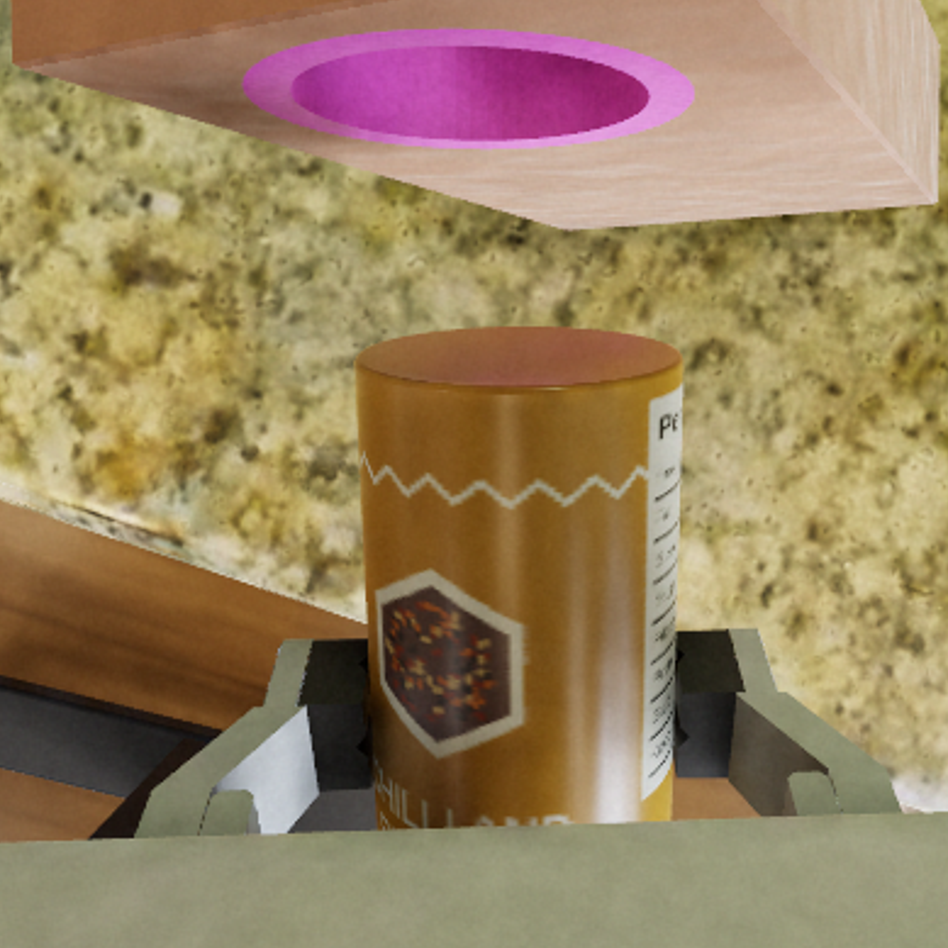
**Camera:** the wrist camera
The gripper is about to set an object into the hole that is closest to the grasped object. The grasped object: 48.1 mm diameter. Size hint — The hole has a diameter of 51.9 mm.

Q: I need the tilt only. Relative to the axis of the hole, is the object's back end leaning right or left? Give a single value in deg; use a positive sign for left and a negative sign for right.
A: -1

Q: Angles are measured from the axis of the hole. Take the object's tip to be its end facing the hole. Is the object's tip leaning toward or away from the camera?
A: It's leaning toward the camera.

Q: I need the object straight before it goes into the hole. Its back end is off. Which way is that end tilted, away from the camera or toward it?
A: Away from the camera.

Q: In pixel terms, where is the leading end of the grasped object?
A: (519, 352)

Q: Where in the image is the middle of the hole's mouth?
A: (472, 100)

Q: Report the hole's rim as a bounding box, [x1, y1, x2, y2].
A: [291, 46, 649, 140]

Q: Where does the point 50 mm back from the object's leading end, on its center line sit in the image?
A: (523, 661)

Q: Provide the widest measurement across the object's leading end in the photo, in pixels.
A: 329 px

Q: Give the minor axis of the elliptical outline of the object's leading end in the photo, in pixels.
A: 62 px

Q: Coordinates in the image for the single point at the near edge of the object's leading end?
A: (524, 387)

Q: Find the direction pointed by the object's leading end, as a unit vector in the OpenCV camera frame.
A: [0.00, -0.97, -0.25]

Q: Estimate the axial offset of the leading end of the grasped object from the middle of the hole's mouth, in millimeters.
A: 36.9 mm

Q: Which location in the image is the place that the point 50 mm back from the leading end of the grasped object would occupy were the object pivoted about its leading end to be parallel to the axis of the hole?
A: (521, 687)

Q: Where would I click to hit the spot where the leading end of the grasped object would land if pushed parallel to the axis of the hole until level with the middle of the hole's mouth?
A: (518, 100)

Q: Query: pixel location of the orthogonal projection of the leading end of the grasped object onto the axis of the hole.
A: (474, 352)

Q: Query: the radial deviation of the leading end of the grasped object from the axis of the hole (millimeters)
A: 6.8 mm
